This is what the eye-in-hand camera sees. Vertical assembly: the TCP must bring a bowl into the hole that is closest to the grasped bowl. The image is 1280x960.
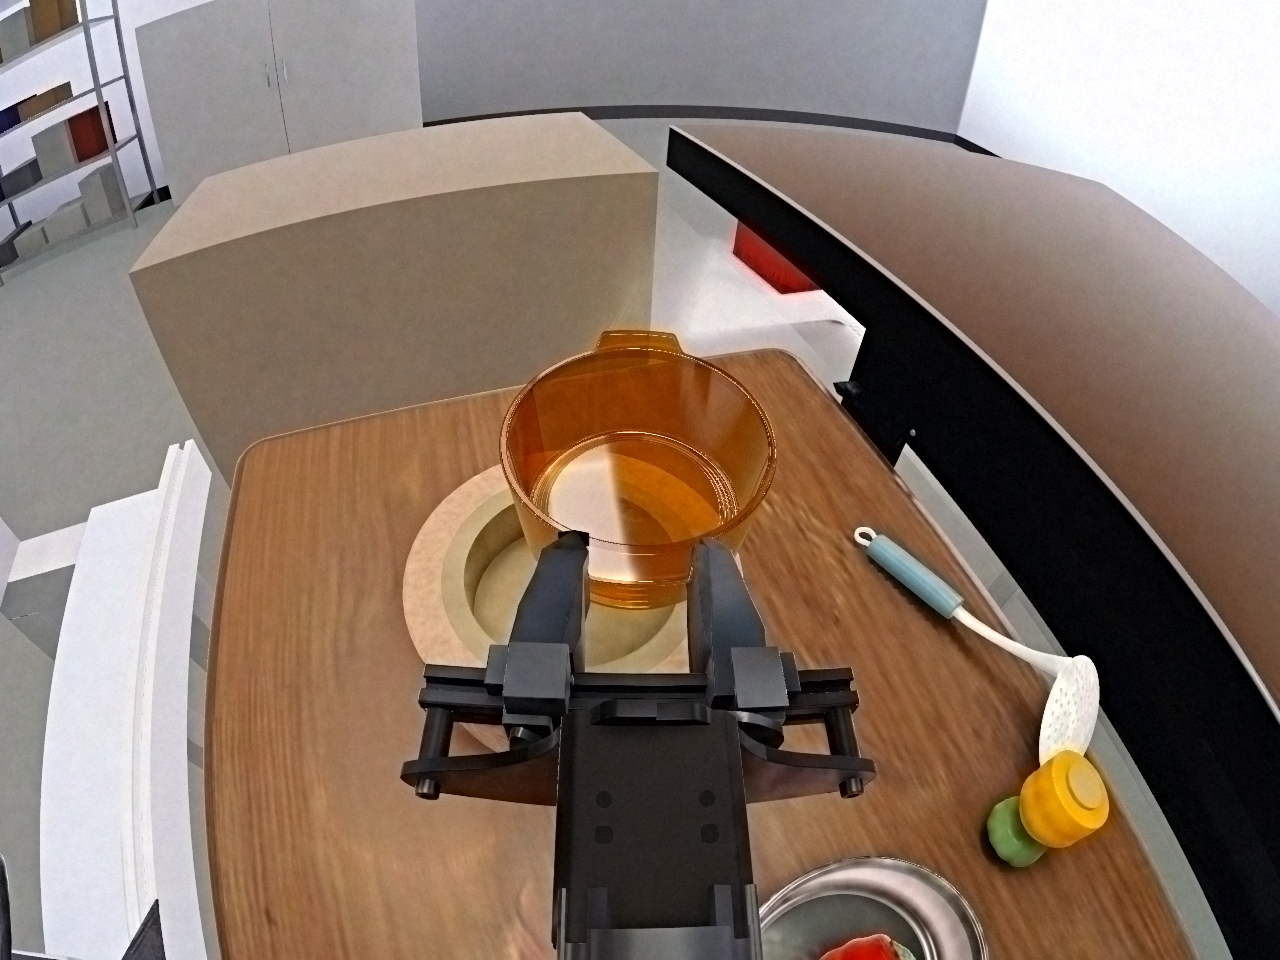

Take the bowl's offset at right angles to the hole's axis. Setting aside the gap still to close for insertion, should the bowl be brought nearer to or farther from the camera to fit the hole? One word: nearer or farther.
nearer

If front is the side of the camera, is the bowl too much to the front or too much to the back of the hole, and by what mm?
Too much to the back, 6.3 mm.

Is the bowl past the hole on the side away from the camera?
Yes

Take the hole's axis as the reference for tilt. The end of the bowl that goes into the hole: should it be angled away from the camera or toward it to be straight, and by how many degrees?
Toward the camera, 5°

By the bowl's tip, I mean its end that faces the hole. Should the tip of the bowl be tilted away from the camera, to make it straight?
No

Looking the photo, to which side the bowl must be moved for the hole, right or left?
Left

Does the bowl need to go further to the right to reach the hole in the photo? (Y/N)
N
